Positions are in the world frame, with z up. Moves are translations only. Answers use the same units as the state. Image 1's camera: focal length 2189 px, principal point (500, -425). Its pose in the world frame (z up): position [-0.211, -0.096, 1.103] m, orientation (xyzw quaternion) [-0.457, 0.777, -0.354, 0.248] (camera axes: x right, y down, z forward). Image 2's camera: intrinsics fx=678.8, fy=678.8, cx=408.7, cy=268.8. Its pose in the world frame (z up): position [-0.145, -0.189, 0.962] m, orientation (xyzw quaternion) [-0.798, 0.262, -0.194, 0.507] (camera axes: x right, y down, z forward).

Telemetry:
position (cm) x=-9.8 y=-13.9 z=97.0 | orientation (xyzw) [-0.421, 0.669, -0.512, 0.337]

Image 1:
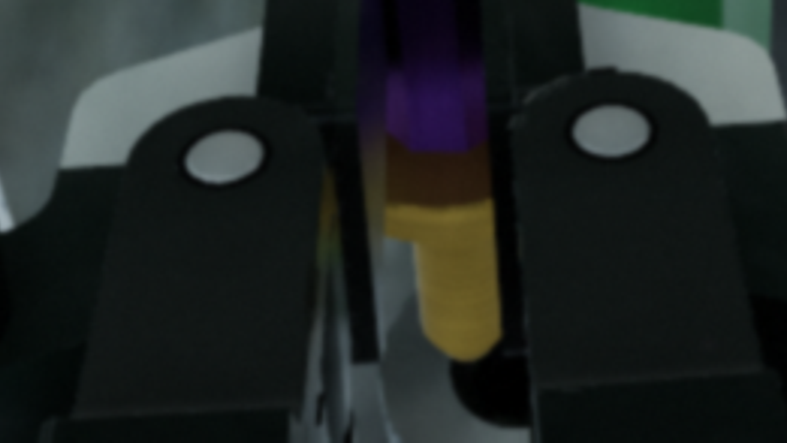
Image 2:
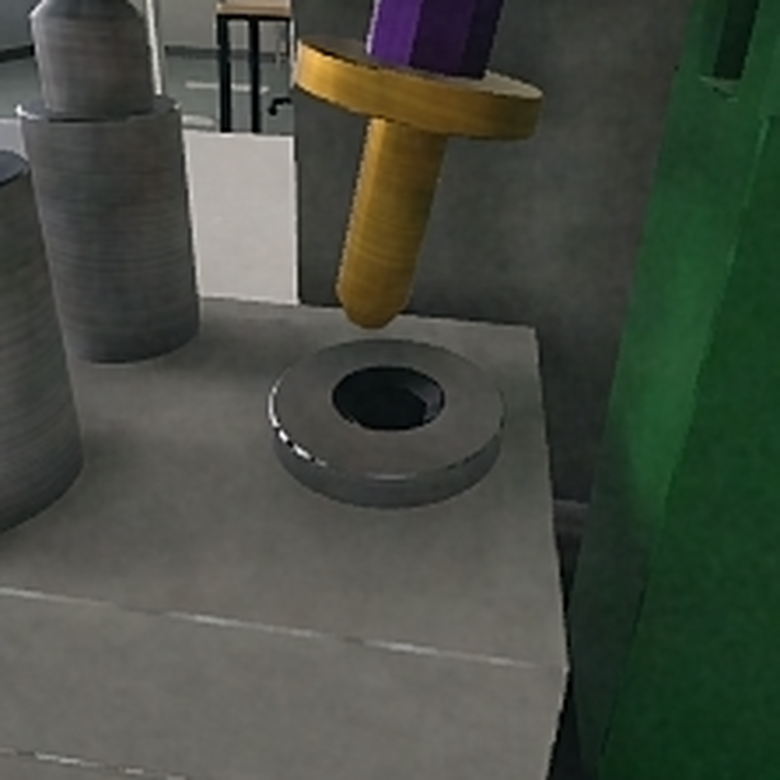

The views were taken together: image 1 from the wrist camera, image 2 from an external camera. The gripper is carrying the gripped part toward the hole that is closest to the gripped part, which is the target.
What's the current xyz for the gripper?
x=-9.8 y=-13.9 z=97.0
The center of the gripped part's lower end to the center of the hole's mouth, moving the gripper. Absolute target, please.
x=-9.8 y=-14.4 z=96.2
